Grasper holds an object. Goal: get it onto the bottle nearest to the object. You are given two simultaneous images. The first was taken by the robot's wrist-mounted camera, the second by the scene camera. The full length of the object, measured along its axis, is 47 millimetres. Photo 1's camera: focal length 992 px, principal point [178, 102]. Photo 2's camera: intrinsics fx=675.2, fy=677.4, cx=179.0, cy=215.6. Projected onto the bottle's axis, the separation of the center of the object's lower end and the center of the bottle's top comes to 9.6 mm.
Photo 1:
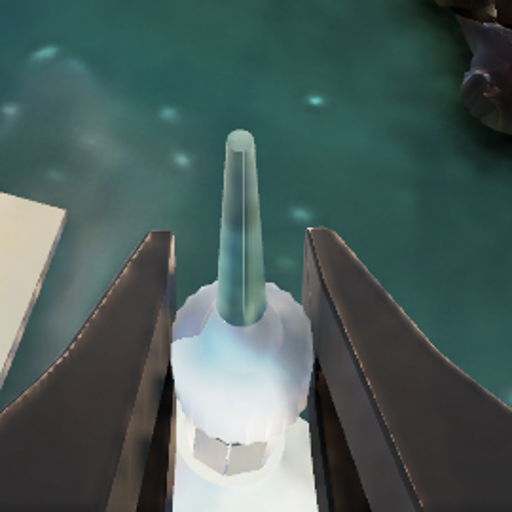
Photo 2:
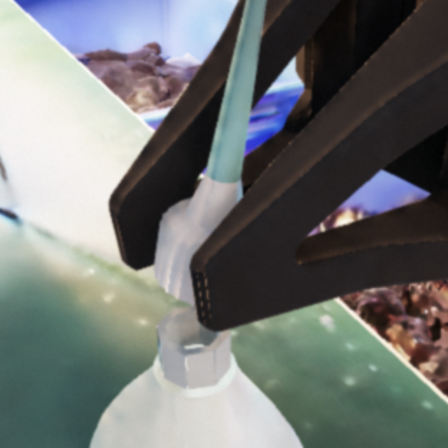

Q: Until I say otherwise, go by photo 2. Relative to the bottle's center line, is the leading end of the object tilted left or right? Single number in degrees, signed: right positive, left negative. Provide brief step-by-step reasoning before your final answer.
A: Leading end at [204, 277]
30 mm back along its center line: [237, 100]
If it were straight, that would be at [199, 100]
The difference has a component of 38.6 px right
At about 7.32 px/mm, that's 38.6 / 7.32 = 5.3 mm
Its top leans asin(5.3 / 30) = 10° that way, so its leading end points left
So: -10
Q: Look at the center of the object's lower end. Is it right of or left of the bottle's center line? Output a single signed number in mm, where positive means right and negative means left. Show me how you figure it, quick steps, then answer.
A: Leading end at [204, 277], bottle at [193, 329]
Gap along the axis ≈ 9.6 mm
Pushed straight on, it lands at [205, 323]
Its miss has a component of 12.1 px right
Scale that way ≈ 6.01 px/mm
Offset = 12.1 / 6.01 = 2.0 mm
So: 2.0
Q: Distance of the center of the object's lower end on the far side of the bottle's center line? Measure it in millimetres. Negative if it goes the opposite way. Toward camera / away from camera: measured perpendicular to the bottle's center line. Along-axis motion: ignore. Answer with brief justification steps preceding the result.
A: Photo 2: leading end at [204, 277], bottle at [193, 329]
Photo 1: leading end at [241, 377], bottle at [236, 401]
Let g be the gap along the axis, d the offset away from photo 2's camera, and s the offset to the right in photo 2
s ≈ 2.0 mm
In photo 2 it looks 8.1 mm out along the axis: 0.75 g + 0.66 d - 0.01 s = 8.1
In photo 1 it looks 2.8 mm out along the axis: 0.51 g - 0.45 d - 0.73 s = 2.8
Solving: g = 9.6 mm, d = 1.4 mm
So: 1.4
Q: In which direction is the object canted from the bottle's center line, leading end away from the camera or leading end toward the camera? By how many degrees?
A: 1° toward
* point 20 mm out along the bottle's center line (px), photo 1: [252, 307]
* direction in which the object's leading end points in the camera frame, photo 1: [0.05, 0.62, 0.78]
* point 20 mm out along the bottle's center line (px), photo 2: [189, 227]
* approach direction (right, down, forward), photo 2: [0.04, 0.85, 0.53]
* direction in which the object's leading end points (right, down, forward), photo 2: [-0.13, 0.85, 0.51]
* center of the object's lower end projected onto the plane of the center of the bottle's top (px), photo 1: [234, 418]
